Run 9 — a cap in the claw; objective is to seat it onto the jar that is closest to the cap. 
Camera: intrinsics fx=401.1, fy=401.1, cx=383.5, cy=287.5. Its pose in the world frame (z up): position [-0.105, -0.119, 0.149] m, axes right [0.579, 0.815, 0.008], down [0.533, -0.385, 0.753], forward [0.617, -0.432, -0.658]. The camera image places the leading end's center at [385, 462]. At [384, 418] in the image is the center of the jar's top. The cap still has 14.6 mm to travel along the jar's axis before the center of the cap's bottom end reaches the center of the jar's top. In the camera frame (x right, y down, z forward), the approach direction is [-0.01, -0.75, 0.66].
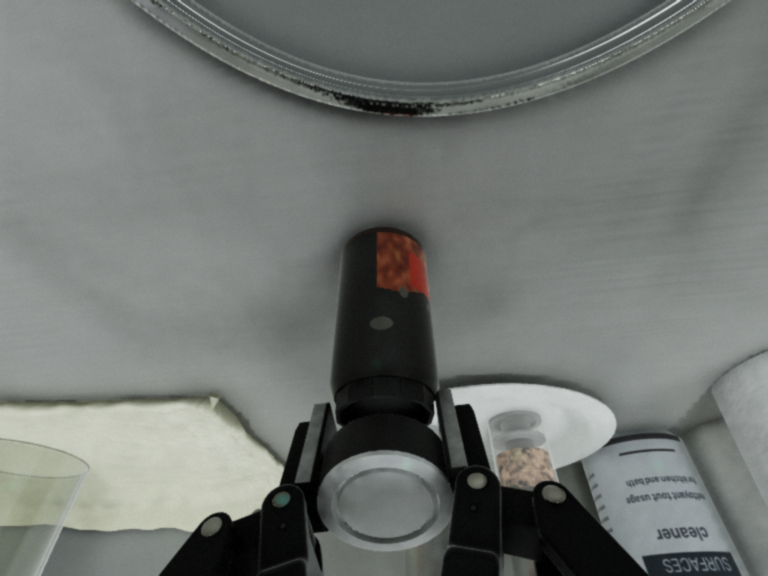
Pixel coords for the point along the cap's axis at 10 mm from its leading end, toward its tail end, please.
[385, 487]
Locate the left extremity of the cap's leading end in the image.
[324, 462]
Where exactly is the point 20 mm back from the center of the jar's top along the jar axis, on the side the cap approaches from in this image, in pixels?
[385, 477]
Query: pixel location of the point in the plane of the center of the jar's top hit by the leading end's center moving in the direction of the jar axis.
[385, 420]
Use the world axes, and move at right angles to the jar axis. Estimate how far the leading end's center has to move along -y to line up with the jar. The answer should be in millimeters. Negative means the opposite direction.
-0.8
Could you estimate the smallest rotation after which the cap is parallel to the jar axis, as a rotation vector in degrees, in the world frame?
[14, 21, 0]
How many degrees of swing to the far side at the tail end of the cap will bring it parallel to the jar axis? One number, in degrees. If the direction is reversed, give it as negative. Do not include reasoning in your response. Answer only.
25
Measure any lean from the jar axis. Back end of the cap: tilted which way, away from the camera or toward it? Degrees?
Toward the camera, 25°
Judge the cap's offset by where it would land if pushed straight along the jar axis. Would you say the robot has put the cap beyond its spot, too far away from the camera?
Yes
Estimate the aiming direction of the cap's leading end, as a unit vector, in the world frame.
[0.36, -0.24, -0.90]
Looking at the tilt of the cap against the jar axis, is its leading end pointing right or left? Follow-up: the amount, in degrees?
0°
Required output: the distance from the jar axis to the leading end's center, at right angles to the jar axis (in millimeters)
1.7
